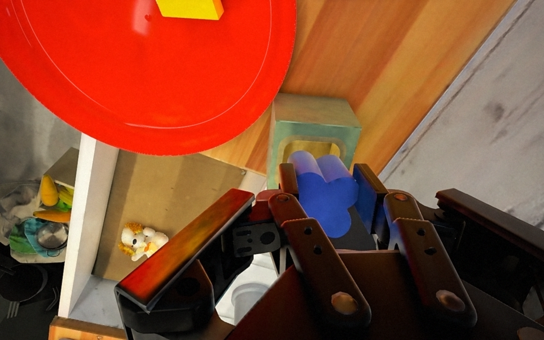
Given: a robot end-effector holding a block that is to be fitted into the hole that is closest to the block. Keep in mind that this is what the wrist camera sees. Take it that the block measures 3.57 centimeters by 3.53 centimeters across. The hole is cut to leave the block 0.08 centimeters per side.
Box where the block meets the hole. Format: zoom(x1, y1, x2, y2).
zoom(250, 80, 430, 260)
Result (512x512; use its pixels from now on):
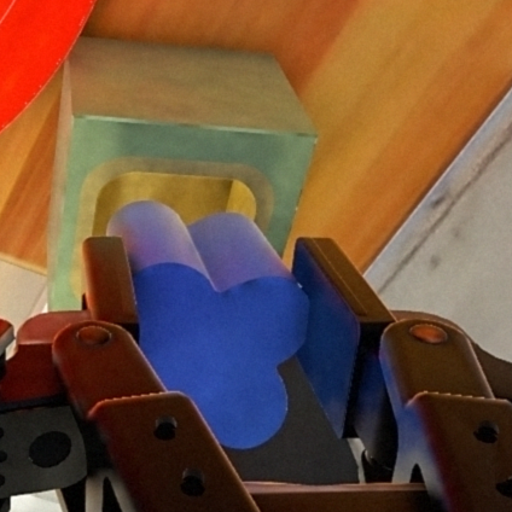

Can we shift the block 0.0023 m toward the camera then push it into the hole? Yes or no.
No. Swing the block's tail end 3° left and 14° away from the camera, pivoting on its leading end. Turn it 4° counterclockwise, as seen from its tail end. Then make that move, and slide it straight in.

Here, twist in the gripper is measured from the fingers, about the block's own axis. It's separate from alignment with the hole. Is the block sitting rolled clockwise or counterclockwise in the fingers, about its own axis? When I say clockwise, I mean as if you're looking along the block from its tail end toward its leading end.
Clockwise

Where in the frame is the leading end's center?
[176, 280]

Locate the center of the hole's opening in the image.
[169, 244]

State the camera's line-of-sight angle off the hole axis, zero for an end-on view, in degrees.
34°

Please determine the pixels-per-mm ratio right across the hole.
4.3

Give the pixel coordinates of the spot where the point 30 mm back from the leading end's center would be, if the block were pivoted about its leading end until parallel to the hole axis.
[194, 369]

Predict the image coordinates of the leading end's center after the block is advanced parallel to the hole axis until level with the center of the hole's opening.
[170, 251]

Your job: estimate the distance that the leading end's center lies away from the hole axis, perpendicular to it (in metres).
0.0023 m
